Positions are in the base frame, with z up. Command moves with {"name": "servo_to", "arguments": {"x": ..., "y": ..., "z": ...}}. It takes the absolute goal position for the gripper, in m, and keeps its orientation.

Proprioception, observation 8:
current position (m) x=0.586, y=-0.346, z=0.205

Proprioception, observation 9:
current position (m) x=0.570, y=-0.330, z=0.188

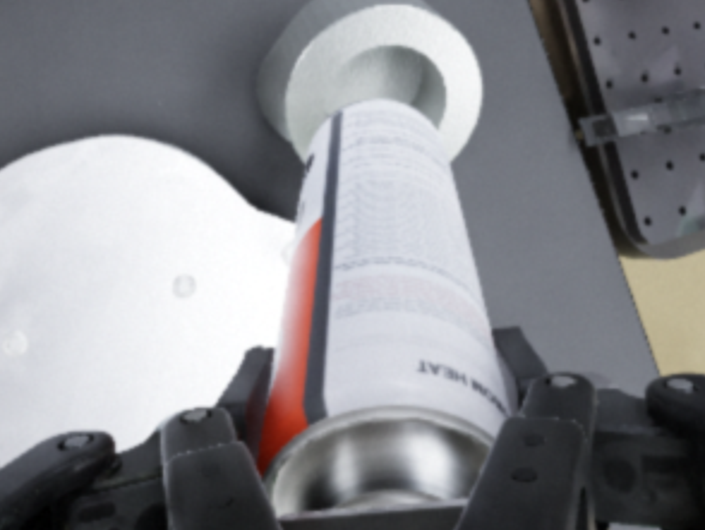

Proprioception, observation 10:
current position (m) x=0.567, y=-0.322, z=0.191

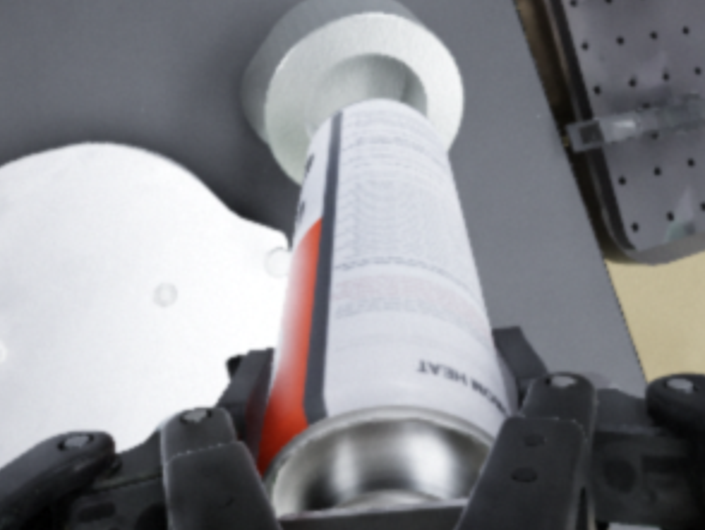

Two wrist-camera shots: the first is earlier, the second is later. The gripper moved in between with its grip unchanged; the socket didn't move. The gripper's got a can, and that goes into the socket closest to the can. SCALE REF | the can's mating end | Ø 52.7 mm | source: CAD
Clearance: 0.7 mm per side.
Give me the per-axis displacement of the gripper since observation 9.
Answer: x=-0.003, y=0.008, z=0.003
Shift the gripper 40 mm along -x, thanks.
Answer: {"name": "servo_to", "arguments": {"x": 0.527, "y": -0.322, "z": 0.191}}
